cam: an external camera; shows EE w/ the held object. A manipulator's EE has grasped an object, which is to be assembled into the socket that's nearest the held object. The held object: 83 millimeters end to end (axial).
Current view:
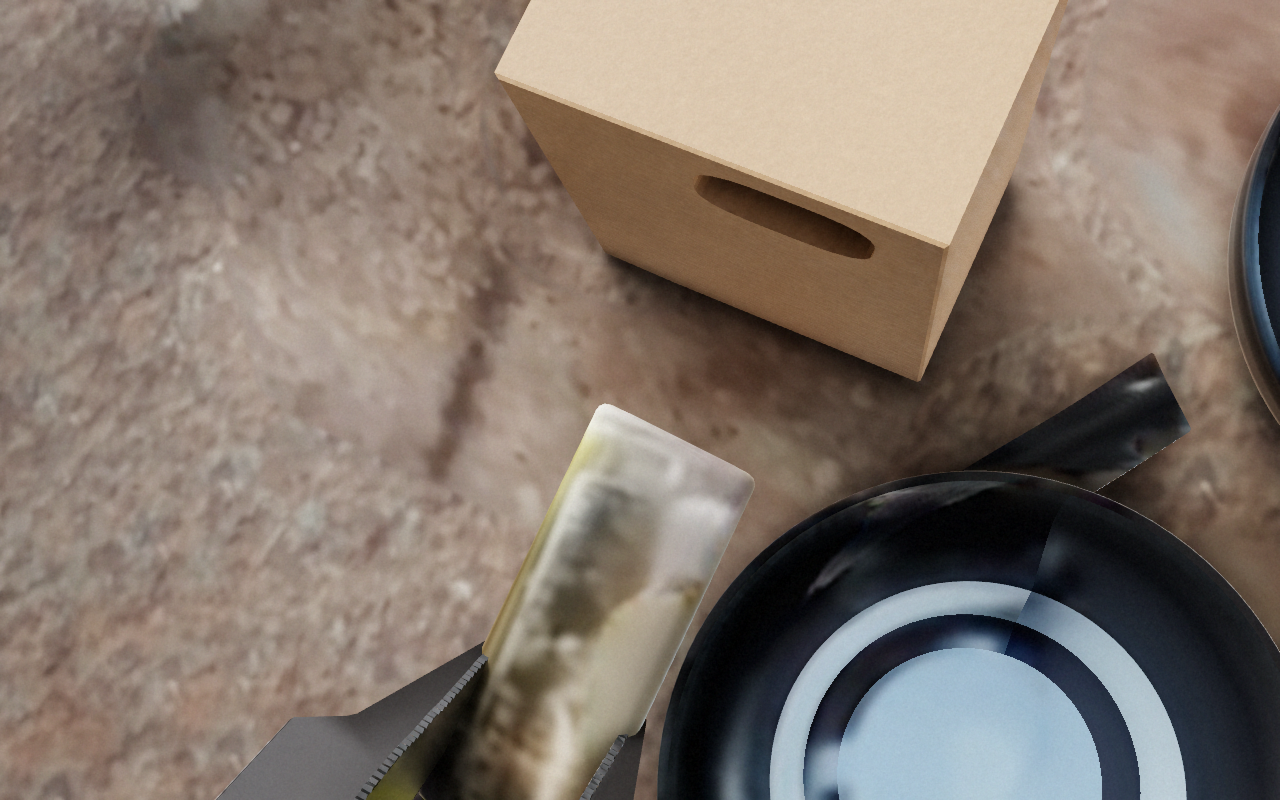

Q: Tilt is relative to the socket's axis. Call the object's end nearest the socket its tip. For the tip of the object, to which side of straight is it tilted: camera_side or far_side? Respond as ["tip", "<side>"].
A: ["tip", "camera_side"]

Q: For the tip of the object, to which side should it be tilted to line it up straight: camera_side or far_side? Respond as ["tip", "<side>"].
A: ["tip", "far_side"]

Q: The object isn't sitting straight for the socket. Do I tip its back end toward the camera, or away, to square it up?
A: Toward
